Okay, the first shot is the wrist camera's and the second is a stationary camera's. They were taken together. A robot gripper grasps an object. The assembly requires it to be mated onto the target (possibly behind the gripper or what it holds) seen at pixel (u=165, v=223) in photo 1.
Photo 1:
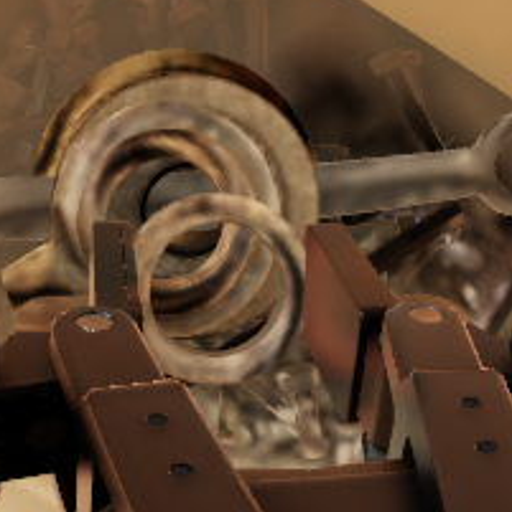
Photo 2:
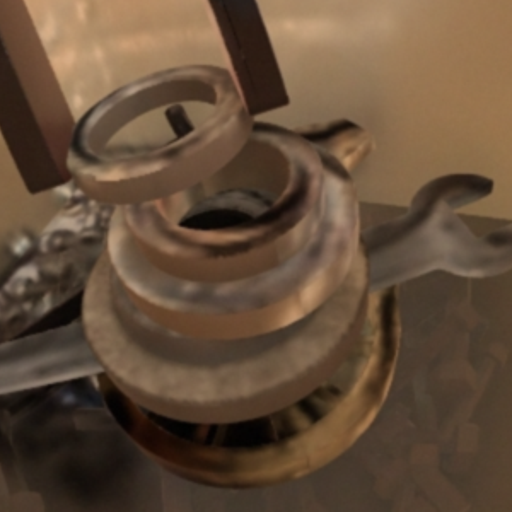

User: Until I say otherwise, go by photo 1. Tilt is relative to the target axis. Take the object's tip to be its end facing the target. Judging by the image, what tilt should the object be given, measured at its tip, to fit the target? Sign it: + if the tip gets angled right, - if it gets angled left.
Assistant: 4.0°

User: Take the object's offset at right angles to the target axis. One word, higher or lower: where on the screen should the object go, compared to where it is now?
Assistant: higher

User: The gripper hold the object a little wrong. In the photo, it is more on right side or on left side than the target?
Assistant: Right side

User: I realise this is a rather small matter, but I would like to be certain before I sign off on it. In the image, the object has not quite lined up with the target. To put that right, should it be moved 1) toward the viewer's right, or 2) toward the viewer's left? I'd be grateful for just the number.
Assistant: 2

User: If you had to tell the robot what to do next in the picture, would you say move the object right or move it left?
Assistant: I'd say move it left.
